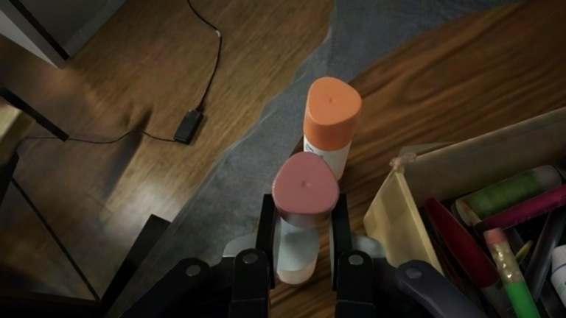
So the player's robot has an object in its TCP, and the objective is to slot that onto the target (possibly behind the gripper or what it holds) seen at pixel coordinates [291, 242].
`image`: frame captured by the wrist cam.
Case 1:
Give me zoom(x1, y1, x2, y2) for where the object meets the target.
zoom(180, 70, 400, 290)
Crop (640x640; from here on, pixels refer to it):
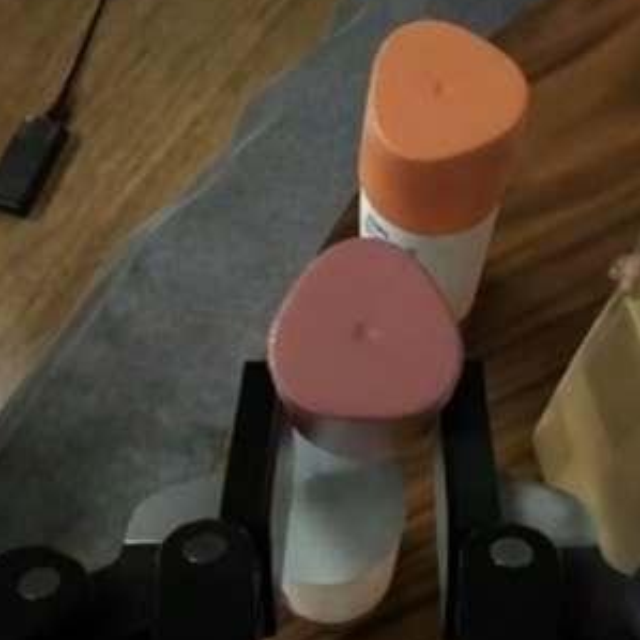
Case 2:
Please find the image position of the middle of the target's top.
(324, 501)
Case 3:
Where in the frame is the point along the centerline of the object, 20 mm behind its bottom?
(365, 340)
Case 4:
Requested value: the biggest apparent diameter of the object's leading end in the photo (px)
178 px
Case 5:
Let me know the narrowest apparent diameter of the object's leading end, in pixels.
172 px
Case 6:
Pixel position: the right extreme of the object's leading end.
(452, 371)
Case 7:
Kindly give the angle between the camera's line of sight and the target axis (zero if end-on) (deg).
11 degrees
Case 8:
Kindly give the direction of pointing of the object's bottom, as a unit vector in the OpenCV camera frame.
[0.04, 0.31, 0.95]
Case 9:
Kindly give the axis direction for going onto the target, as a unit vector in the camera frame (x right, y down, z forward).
[0.04, 0.37, 0.93]
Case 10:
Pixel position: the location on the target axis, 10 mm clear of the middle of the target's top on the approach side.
(323, 489)
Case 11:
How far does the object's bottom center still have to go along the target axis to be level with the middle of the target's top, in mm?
Unclear when looking along the axis: probably 7 to 29 mm. A side view would settle it.
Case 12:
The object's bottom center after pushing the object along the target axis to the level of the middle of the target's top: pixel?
(362, 402)
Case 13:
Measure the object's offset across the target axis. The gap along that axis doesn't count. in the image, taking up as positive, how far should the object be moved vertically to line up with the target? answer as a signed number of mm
-16.7 mm
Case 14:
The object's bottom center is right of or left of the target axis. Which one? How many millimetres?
Right, 6.6 mm
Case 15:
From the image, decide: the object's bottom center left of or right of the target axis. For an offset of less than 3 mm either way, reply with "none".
Right
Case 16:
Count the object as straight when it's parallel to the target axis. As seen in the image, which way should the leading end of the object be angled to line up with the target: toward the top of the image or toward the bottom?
bottom
